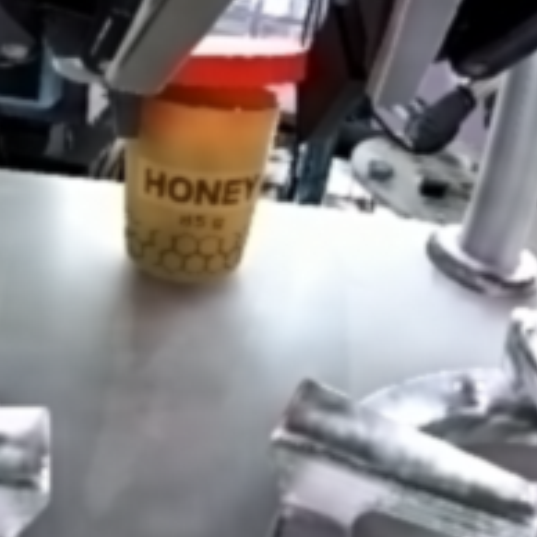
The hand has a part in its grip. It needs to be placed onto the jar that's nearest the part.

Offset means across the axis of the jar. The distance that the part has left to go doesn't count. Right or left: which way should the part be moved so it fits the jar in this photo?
left
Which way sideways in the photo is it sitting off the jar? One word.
right
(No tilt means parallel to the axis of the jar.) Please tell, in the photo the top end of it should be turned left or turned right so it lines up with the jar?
right
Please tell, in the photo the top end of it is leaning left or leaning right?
left
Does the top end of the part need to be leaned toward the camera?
Yes
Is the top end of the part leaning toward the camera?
No
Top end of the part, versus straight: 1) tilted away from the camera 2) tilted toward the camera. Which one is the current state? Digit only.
1
